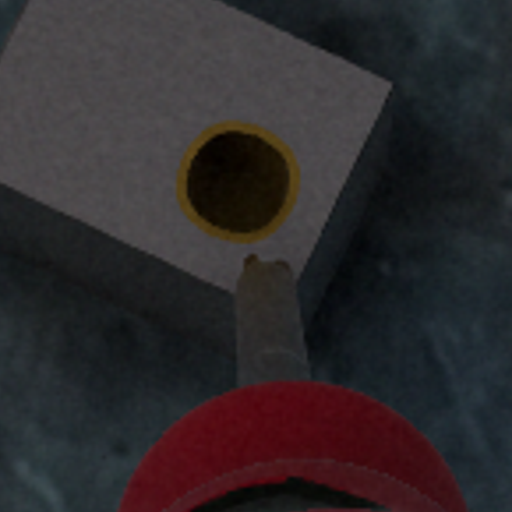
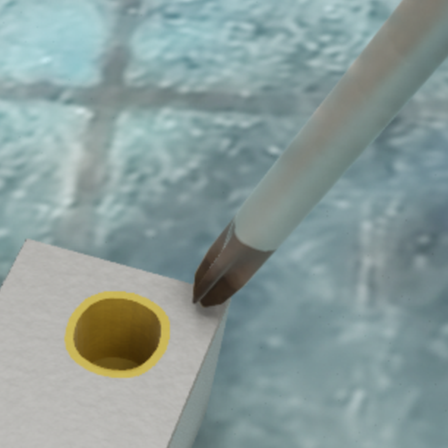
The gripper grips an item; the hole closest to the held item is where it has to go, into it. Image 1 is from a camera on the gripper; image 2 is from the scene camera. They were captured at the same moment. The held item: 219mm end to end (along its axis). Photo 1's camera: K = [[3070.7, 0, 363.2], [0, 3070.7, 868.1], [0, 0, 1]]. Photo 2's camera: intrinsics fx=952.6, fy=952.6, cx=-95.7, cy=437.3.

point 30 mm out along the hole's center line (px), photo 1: (233, 87)
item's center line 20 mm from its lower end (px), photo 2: (295, 185)
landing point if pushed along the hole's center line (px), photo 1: (263, 276)
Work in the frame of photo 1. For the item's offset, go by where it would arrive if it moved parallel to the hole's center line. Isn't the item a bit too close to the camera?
Yes
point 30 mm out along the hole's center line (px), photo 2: (124, 157)
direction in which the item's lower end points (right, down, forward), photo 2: [-0.22, 0.46, 0.86]
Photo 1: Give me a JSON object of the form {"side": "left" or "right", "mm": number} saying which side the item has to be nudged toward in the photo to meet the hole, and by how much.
{"side": "left", "mm": 2.3}
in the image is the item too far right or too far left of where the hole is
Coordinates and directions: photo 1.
too far right
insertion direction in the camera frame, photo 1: [-0.03, 0.07, 1.00]
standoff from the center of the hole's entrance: 1.7 mm
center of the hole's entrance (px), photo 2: (117, 333)
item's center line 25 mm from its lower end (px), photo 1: (266, 309)
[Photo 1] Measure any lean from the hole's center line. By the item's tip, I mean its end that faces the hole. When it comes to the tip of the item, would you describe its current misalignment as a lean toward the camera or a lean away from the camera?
Away
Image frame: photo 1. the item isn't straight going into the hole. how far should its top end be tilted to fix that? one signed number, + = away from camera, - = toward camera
+23°
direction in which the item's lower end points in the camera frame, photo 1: [-0.04, -0.32, 0.95]
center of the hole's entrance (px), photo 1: (237, 182)
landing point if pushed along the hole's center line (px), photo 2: (197, 309)
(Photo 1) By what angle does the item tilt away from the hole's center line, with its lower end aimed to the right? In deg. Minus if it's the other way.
0
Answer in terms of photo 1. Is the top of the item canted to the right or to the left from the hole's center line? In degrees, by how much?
0 deg
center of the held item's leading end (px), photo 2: (198, 300)
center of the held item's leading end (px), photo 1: (263, 272)
